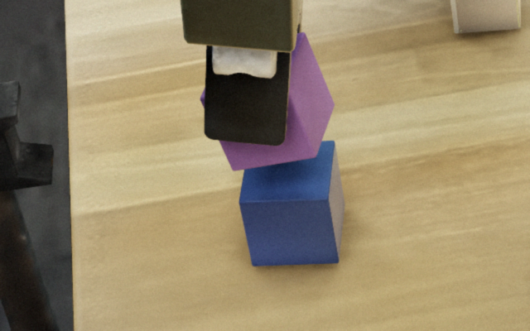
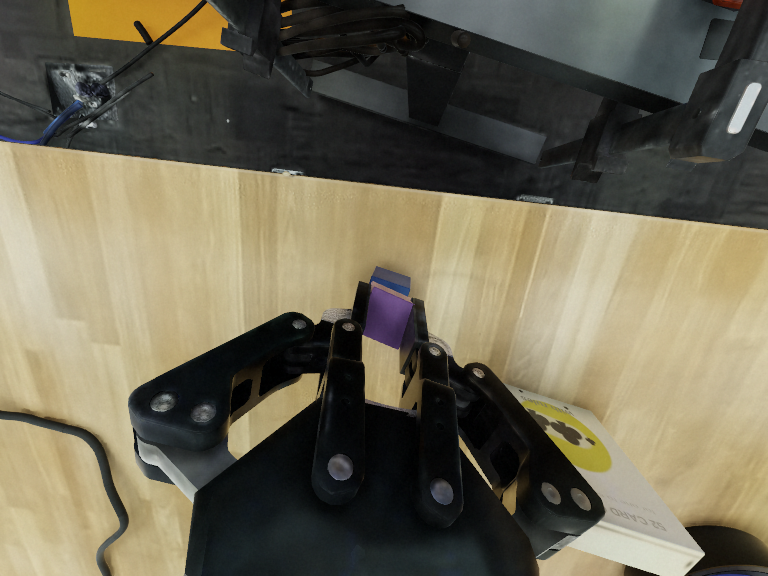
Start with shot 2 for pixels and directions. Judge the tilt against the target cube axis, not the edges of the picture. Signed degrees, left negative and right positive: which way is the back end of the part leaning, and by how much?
+7°
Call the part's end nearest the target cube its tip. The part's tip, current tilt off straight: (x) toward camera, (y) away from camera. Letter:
y
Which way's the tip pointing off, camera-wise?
Away from the camera.
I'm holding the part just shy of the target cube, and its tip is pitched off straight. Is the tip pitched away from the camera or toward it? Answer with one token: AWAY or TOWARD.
AWAY
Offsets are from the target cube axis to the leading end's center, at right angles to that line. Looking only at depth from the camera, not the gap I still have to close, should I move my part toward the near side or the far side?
Toward the near side.
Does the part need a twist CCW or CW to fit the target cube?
It needs a 7° twist CCW.
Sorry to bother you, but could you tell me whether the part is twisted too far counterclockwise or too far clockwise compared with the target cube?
Clockwise
